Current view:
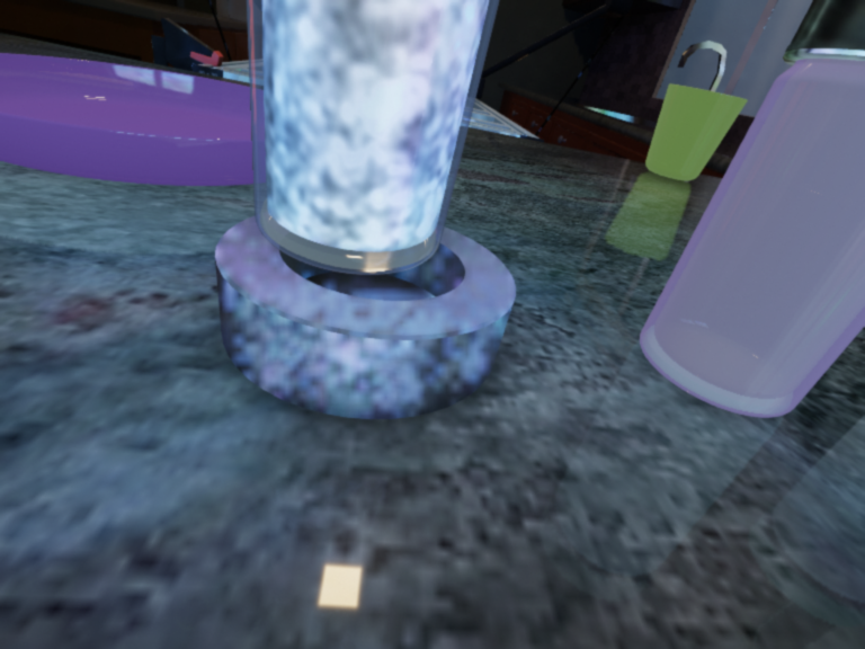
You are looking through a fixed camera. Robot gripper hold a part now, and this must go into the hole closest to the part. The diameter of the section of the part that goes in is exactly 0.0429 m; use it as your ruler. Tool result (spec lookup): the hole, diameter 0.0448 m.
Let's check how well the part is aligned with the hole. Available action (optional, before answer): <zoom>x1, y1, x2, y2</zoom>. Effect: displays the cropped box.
<zoom>120, 0, 620, 500</zoom>
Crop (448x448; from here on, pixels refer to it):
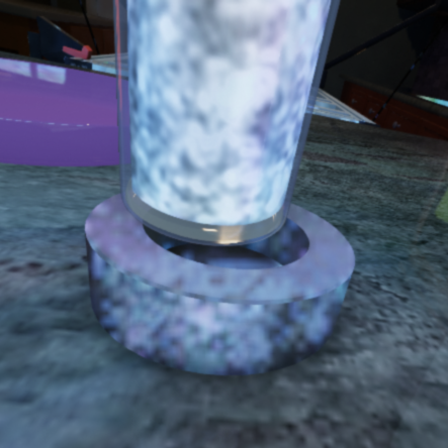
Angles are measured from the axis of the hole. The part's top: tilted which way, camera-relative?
Toward the camera.
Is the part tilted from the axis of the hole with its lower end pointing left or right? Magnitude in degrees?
Left, 1°
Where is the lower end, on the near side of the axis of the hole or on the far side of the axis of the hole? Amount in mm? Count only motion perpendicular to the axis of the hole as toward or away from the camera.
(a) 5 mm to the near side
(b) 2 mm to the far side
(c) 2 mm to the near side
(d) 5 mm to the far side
b
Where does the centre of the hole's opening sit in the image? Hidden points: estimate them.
(229, 227)
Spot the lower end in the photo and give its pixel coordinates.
(207, 208)
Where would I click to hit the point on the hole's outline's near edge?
(227, 268)
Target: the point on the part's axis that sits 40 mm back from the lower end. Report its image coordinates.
(225, 33)
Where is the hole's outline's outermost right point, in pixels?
(308, 238)
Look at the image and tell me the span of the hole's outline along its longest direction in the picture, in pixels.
168 px
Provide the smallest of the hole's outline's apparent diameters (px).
68 px
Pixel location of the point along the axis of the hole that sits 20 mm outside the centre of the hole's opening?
(239, 153)
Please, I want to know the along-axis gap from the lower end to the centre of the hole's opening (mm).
4 mm
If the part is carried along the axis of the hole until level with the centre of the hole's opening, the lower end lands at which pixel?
(205, 222)
